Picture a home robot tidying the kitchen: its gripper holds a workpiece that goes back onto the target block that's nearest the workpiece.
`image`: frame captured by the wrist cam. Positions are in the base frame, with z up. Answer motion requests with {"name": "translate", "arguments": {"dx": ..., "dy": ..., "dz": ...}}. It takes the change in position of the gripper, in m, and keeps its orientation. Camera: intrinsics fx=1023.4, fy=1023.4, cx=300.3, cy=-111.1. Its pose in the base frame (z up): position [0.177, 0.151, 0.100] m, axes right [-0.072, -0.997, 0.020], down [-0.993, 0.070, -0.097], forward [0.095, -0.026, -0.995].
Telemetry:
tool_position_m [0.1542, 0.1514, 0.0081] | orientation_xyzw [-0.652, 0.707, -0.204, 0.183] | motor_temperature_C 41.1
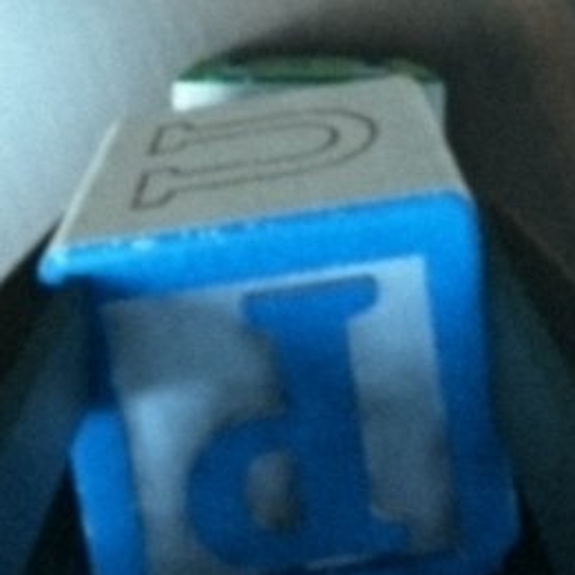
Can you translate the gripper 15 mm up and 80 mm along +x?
{"name": "translate", "arguments": {"dx": 0.0800, "dy": 0.0000, "dz": 0.0150}}

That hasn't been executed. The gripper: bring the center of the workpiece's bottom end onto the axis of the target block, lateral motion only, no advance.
{"name": "translate", "arguments": {"dx": -0.0003, "dy": -0.0026, "dz": 0.0000}}
